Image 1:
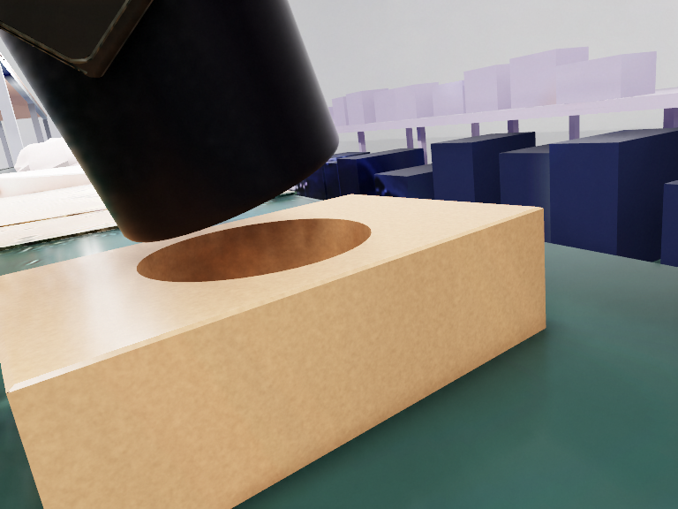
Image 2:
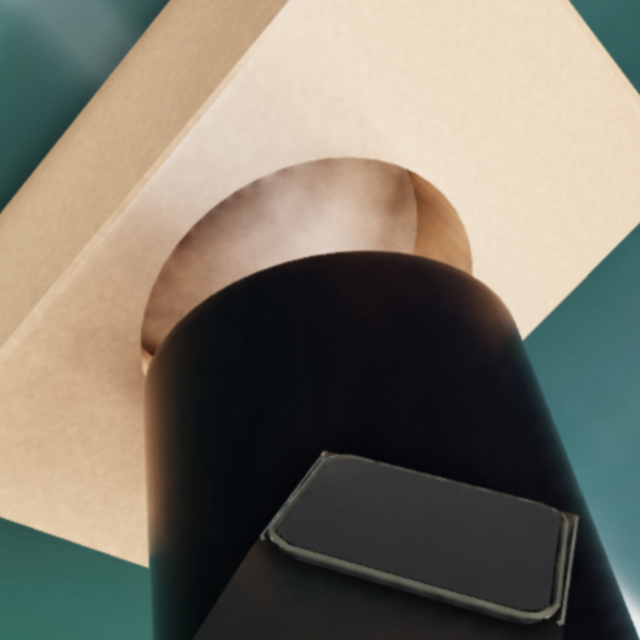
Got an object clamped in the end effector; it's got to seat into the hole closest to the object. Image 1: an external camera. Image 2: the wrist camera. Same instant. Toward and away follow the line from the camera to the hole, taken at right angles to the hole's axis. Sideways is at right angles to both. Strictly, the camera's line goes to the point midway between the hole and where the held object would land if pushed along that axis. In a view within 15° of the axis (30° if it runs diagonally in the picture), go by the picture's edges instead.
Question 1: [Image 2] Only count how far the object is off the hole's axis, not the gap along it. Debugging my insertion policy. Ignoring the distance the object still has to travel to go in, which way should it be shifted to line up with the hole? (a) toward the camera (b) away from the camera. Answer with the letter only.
b

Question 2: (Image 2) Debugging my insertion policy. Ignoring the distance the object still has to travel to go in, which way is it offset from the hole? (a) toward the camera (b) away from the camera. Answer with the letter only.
a

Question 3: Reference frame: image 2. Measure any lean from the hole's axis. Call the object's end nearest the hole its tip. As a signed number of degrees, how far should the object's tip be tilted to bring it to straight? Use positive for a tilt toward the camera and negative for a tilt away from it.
-7°

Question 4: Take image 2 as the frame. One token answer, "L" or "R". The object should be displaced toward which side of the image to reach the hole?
R

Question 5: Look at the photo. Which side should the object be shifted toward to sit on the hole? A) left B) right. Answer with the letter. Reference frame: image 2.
B

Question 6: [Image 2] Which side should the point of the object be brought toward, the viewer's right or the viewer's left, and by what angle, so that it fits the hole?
The viewer's left, 16°
